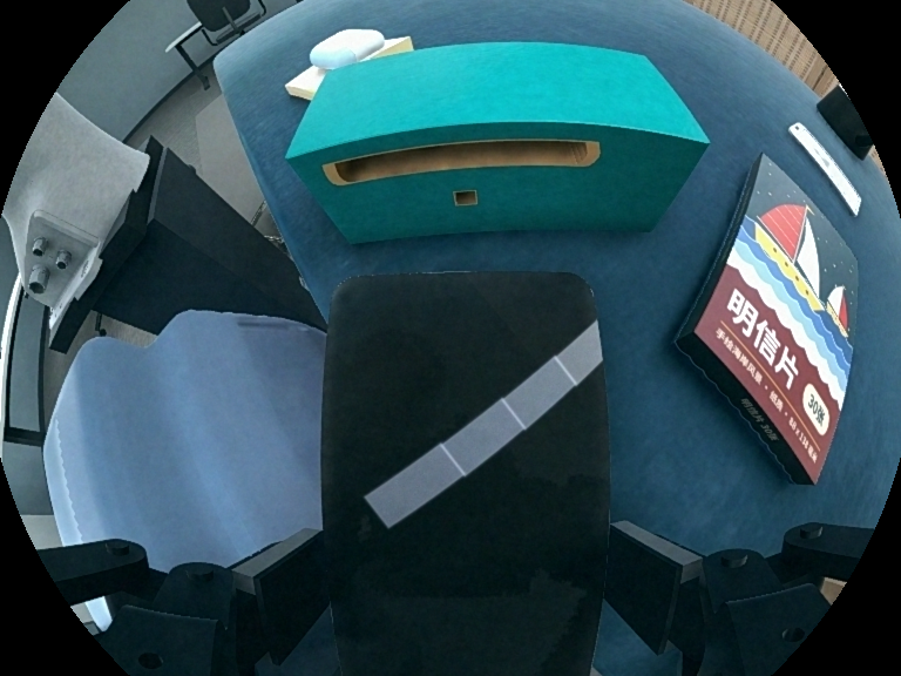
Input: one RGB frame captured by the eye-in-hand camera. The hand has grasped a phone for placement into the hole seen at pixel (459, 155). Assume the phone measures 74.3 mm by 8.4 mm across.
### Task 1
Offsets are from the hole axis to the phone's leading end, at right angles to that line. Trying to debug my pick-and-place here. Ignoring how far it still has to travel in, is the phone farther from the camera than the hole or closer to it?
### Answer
Farther
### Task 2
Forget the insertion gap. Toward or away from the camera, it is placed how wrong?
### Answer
Too far away from the camera
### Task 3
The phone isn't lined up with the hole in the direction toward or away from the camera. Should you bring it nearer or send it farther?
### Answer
Nearer
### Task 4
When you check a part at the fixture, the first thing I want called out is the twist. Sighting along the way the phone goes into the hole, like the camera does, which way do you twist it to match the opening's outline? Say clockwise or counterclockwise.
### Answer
counterclockwise
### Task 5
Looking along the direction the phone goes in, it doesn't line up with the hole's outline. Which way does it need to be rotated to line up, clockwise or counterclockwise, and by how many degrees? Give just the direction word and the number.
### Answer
counterclockwise 6
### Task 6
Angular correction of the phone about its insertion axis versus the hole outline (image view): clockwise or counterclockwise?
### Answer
counterclockwise
